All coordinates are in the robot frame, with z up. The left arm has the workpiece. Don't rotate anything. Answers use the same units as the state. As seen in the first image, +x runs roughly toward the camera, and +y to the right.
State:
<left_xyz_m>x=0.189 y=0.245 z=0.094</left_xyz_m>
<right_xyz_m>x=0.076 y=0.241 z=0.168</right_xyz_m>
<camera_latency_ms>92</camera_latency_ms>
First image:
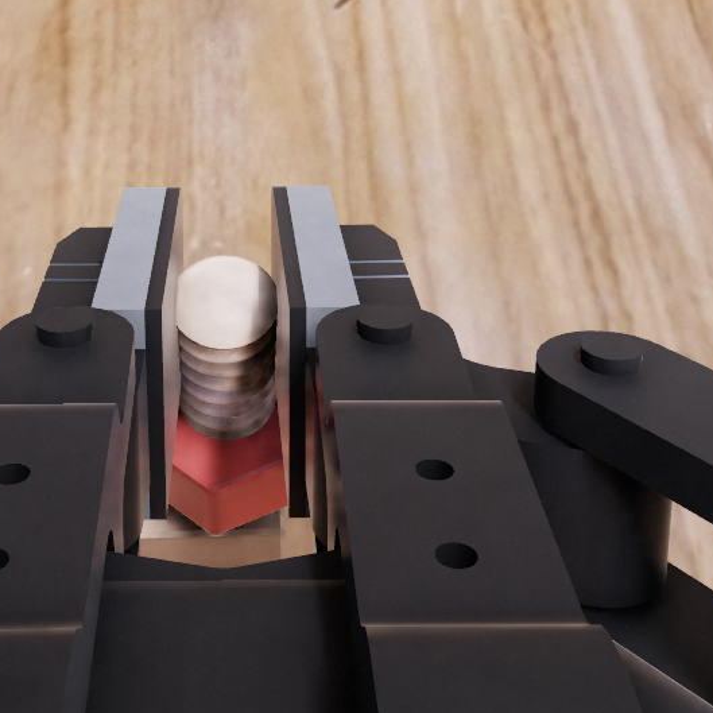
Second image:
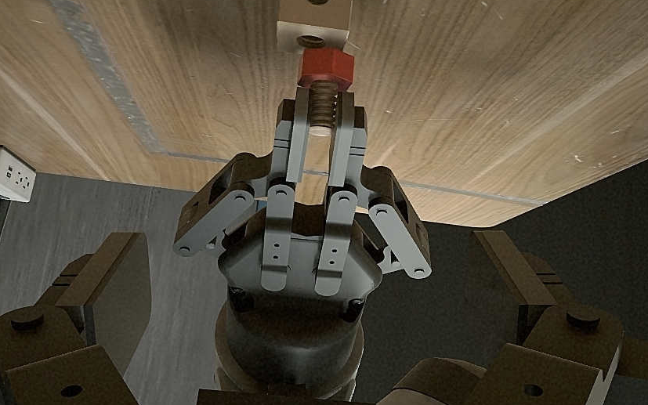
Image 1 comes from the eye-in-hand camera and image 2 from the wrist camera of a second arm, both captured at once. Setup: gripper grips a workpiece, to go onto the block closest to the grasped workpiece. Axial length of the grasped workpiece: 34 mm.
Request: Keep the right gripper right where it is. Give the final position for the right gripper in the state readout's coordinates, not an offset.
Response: x=0.076 y=0.241 z=0.168
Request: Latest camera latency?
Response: 92 ms
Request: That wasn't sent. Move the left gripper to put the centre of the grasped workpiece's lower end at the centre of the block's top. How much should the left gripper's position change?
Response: x=-0.005 y=-0.008 z=-0.004
